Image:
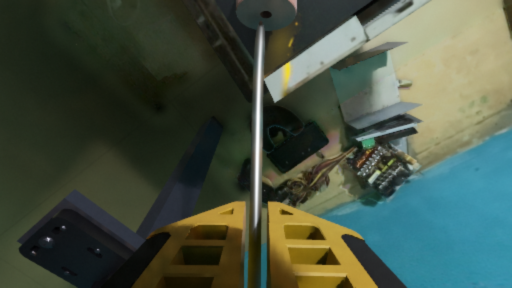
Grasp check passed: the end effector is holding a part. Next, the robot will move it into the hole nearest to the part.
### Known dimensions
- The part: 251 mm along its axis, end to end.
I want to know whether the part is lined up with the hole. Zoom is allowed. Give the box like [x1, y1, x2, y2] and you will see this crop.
[220, 0, 320, 100]
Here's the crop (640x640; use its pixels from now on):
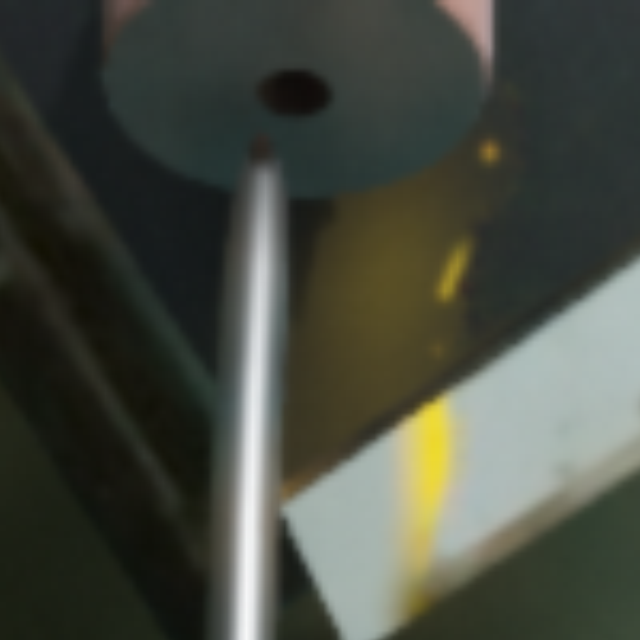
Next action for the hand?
Tilt the part's rear end 12° away from the camera, pivoting on its leading end. Move the part 2.4 mm right and 1.6 mm toward the camera. Then push it straight in.
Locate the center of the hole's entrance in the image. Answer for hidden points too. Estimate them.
(294, 94)
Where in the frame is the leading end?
(261, 139)
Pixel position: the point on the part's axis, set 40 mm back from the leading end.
(250, 596)
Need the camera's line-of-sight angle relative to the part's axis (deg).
46°
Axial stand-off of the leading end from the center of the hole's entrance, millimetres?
2.8 mm
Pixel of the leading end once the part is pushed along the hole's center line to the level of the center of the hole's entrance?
(263, 105)
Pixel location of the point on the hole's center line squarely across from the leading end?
(292, 128)
